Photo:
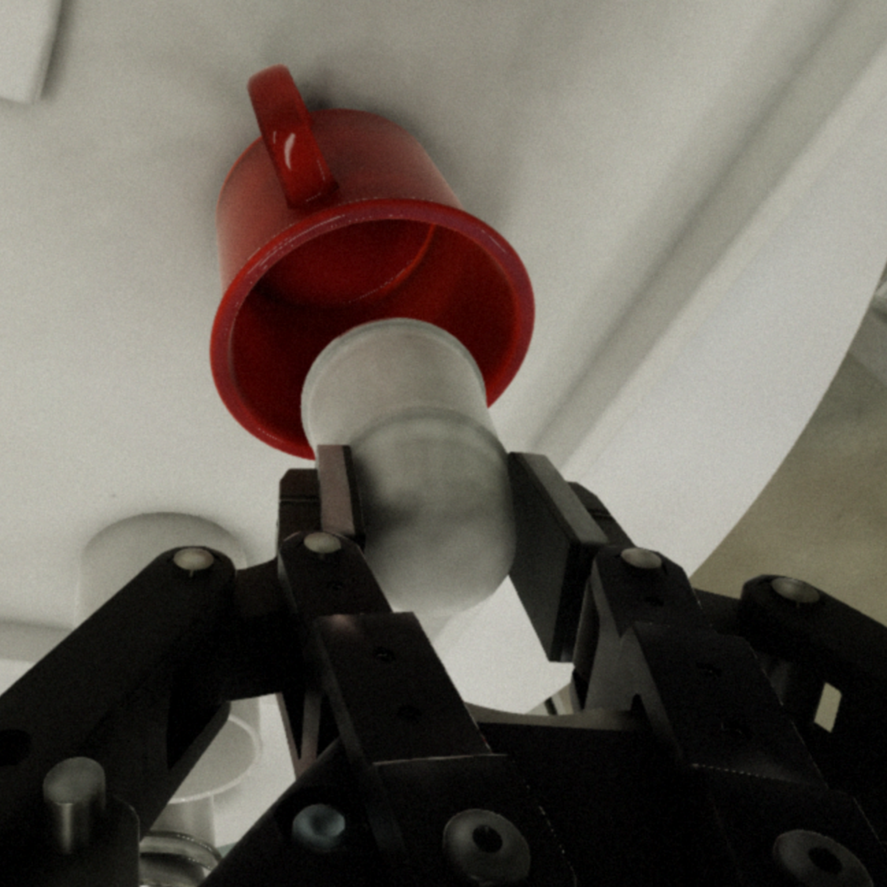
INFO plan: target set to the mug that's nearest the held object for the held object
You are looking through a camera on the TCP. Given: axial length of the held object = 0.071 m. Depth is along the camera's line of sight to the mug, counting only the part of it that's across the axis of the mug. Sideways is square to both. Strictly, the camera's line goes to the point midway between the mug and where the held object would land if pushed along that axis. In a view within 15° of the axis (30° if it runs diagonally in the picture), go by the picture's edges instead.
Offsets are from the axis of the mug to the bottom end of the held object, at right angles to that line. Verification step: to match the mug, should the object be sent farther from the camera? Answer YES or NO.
YES
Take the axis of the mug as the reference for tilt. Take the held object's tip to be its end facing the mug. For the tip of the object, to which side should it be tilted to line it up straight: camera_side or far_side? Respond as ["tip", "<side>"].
["tip", "camera_side"]
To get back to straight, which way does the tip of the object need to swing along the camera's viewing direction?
Toward the camera
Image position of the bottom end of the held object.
(391, 404)
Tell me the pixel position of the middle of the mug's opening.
(374, 350)
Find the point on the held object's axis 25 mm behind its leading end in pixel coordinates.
(406, 446)
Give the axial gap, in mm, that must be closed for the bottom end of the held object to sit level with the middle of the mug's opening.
28.7 mm
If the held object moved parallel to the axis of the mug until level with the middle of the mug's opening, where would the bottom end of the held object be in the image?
(369, 337)
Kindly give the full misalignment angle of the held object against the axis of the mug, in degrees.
20
